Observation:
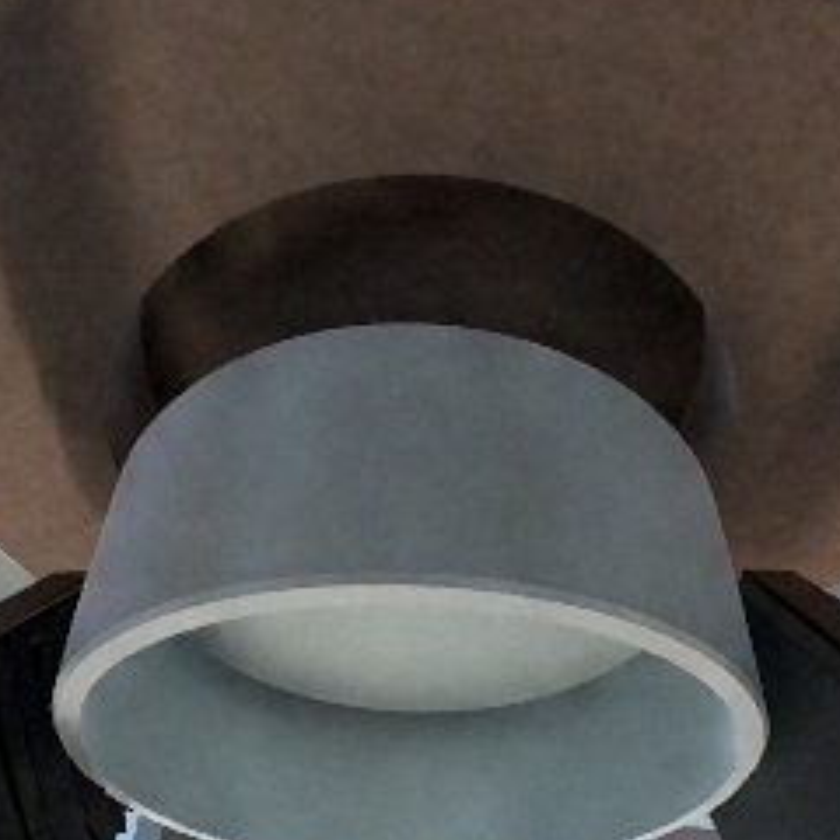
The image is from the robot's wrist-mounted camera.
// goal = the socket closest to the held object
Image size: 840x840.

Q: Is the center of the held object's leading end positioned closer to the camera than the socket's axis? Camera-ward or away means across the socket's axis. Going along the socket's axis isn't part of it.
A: No
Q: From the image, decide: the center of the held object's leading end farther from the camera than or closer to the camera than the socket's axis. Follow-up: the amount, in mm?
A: 7.5 mm farther
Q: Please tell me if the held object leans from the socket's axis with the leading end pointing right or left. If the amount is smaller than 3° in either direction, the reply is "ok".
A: ok
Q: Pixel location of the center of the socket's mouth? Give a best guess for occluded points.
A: (419, 465)
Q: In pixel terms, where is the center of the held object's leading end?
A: (413, 562)
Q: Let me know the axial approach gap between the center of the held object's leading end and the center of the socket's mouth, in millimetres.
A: 8.1
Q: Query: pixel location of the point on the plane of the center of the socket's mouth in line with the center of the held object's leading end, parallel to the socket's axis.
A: (415, 508)
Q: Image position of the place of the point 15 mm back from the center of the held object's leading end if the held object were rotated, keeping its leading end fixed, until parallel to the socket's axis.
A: (411, 678)
